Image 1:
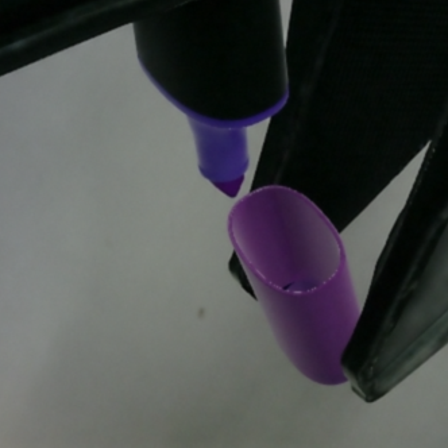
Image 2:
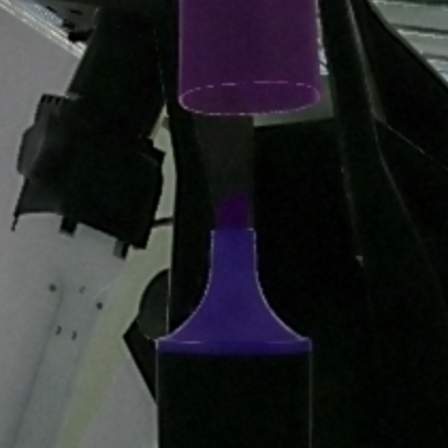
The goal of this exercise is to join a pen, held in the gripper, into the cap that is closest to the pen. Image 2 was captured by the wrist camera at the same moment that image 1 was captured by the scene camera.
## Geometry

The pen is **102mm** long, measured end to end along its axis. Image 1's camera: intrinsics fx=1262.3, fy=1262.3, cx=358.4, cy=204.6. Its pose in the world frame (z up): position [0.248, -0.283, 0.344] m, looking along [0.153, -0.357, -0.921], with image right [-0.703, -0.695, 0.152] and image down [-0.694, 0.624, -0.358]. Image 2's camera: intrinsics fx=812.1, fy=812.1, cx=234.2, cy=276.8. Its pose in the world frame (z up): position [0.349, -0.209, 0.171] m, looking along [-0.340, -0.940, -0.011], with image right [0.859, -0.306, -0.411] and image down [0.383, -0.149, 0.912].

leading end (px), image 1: (227, 195)
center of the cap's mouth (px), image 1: (284, 238)
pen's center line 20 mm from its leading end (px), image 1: (215, 100)
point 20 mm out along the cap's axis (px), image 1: (257, 162)
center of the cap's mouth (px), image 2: (249, 99)
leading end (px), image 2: (233, 192)
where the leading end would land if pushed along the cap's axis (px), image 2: (232, 85)
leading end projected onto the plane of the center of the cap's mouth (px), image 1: (257, 268)
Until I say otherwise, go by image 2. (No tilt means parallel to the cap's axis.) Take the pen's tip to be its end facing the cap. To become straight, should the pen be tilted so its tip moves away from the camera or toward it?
It should be tilted so its tip moves away from the camera.
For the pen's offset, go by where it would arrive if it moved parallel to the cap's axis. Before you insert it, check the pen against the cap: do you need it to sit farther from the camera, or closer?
Farther
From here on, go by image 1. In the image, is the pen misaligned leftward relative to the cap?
Yes
